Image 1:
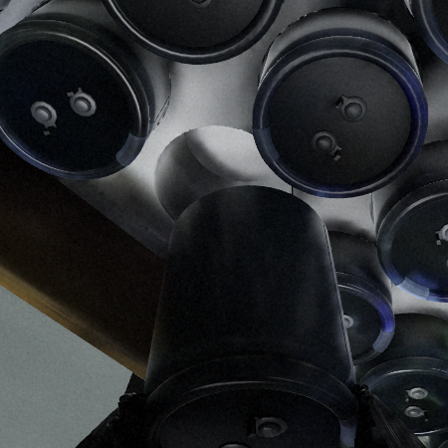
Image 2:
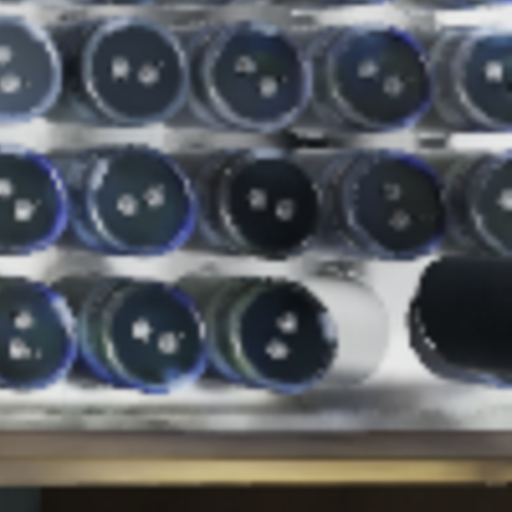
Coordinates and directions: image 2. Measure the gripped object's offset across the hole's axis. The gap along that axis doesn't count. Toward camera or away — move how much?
6 mm toward the camera.
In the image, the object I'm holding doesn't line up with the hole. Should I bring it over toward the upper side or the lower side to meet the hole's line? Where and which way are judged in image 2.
lower
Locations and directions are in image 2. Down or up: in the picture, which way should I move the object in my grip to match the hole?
down
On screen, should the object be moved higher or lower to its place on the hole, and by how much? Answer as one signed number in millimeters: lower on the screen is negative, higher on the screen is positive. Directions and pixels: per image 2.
-10 mm
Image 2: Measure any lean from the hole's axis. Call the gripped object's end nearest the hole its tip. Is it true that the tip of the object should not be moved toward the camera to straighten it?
Yes
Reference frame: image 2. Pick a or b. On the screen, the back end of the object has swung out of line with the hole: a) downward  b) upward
b
